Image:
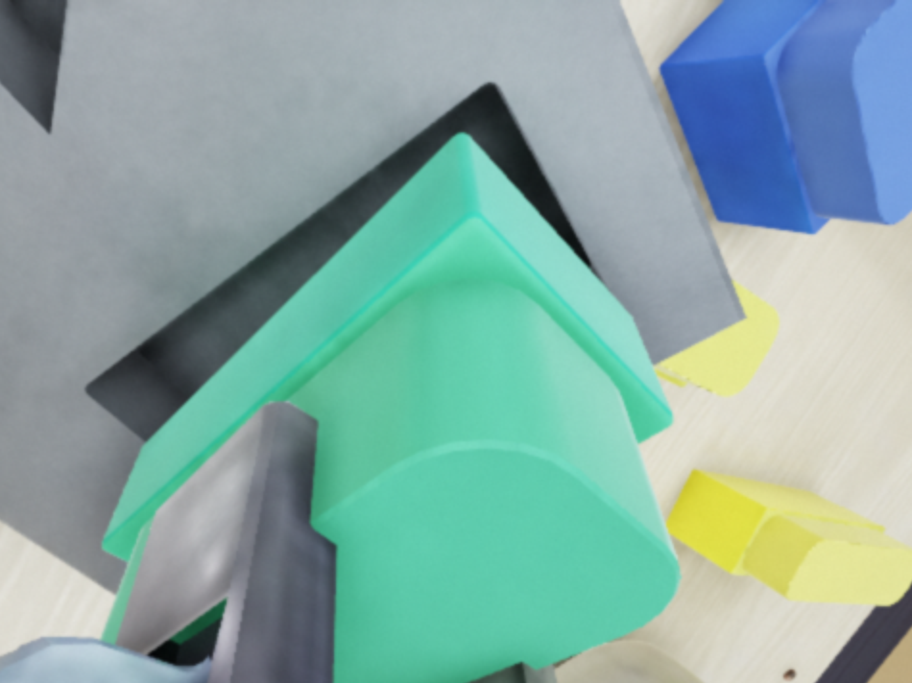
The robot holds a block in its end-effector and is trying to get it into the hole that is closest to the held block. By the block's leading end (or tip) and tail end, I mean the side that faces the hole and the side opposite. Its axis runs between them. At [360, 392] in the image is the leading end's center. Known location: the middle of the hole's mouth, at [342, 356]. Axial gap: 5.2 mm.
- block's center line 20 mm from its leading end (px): [350, 505]
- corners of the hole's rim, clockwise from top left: [81, 389], [494, 75], [625, 321], [249, 528]
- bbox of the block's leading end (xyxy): [138, 127, 636, 545]
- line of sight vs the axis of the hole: 31.6°
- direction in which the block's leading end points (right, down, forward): [0.05, -0.70, 0.71]
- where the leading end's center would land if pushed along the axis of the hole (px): [361, 371]
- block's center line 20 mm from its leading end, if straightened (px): [358, 495]
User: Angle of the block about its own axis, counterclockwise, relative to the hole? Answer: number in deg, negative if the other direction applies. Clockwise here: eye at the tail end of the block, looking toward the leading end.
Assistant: 10.4
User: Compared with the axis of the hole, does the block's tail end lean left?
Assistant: yes
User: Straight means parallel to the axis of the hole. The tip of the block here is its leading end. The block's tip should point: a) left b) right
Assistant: a
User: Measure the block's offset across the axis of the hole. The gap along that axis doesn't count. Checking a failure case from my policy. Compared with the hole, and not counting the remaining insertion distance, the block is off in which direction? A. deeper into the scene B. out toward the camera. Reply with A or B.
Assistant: A
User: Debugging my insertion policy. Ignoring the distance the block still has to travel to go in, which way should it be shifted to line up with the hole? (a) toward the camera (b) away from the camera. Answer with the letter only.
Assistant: a
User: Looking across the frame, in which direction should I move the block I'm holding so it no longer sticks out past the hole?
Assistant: To the left.
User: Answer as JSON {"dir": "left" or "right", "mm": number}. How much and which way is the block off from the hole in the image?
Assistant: {"dir": "right", "mm": 2.6}
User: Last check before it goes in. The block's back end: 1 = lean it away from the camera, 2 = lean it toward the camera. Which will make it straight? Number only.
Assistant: 2
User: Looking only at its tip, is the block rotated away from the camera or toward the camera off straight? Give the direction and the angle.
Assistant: Toward the camera, 4.6°
